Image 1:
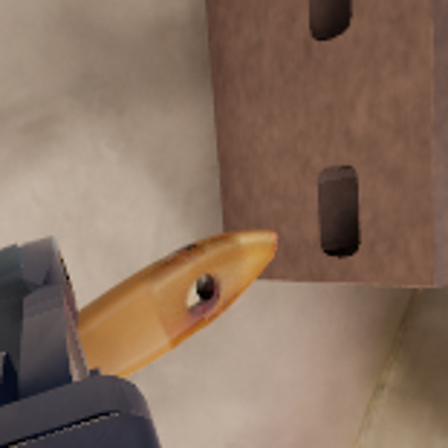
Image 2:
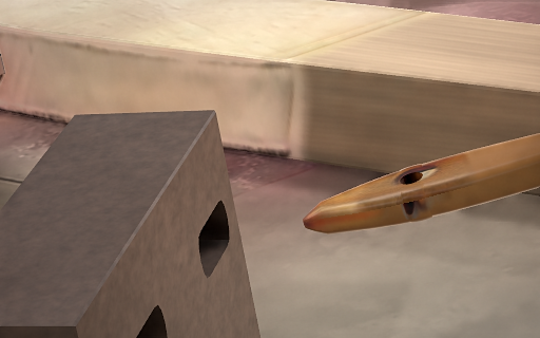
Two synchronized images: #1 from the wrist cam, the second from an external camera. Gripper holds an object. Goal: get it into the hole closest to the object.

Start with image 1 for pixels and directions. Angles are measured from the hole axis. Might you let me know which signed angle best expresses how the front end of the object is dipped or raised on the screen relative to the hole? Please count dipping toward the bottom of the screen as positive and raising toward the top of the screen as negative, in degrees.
-15.2°
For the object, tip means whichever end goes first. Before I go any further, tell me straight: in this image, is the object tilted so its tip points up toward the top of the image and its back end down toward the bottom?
Yes
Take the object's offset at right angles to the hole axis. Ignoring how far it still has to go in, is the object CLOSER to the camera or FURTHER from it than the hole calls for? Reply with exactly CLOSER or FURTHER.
CLOSER
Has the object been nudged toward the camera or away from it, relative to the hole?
Toward it
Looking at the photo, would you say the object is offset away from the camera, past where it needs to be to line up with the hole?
No
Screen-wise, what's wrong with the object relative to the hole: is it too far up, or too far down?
It's too far down on the screen.
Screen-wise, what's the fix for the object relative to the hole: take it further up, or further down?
Take it further up on the screen.
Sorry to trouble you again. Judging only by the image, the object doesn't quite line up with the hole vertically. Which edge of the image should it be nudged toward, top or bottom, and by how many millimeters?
Top, 3.1 mm
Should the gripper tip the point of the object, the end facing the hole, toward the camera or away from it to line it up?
Toward the camera
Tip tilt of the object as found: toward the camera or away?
As found, the tip is tilted 6.8° away from the camera.
